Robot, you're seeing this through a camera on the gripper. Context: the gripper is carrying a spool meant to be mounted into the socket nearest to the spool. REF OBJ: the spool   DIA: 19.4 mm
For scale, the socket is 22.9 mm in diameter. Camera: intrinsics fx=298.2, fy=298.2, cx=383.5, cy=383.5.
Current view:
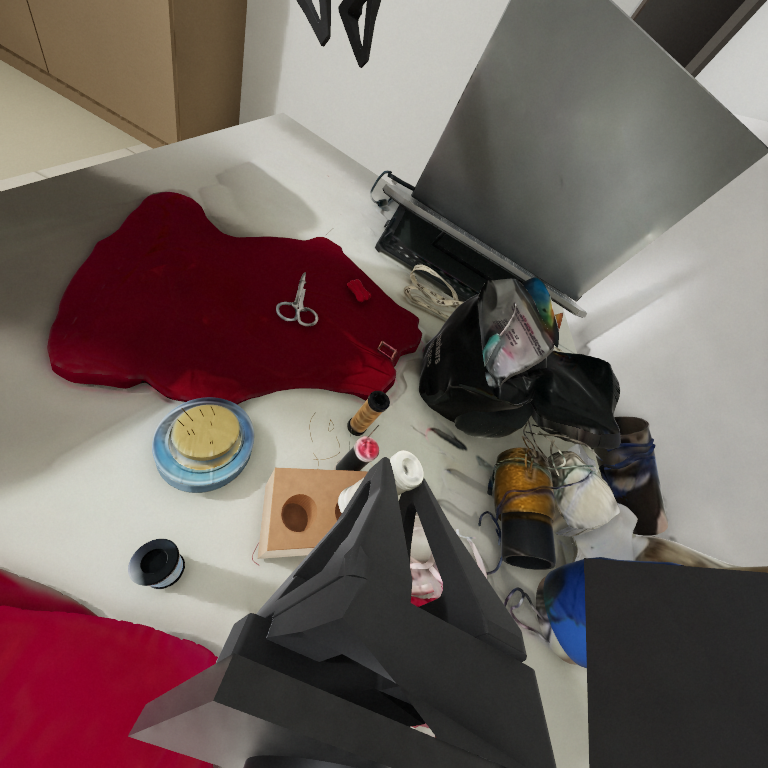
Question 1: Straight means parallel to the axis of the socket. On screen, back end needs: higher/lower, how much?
Lower, 6°
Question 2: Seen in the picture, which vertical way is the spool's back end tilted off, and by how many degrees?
Up, 6°
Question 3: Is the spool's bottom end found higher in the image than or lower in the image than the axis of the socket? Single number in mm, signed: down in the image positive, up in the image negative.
+2
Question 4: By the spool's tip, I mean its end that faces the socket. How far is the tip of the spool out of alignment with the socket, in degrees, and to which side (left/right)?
10 degrees, left
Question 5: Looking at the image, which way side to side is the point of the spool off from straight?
Left
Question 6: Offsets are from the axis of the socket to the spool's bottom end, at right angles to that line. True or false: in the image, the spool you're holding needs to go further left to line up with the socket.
False
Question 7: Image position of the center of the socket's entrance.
(350, 511)
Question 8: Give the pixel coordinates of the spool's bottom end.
(351, 504)
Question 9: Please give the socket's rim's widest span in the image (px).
35 px
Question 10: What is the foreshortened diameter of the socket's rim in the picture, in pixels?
31 px
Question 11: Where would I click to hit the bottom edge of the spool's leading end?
(351, 520)
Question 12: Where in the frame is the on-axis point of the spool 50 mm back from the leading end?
(401, 472)
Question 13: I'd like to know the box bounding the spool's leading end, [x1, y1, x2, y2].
[337, 488, 364, 520]
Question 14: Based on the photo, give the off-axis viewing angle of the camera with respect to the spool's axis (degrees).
36 degrees
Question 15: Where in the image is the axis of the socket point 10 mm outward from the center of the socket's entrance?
(356, 508)
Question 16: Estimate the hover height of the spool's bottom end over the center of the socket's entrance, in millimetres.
25 mm
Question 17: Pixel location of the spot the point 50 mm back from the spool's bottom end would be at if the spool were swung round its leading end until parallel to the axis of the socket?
(387, 480)
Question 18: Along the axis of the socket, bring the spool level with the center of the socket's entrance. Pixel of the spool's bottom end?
(338, 512)
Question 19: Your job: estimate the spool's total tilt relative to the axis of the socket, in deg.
12 degrees
